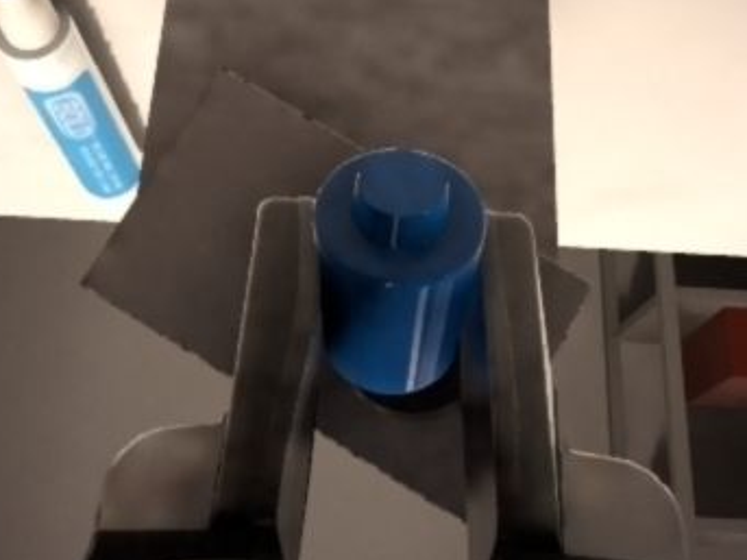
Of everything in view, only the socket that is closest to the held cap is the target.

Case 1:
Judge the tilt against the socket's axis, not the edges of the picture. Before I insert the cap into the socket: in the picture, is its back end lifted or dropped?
Lifted
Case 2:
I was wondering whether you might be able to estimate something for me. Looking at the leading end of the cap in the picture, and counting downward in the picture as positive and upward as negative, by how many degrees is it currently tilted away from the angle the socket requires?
+33°
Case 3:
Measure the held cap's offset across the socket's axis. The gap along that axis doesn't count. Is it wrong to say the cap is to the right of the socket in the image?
Yes
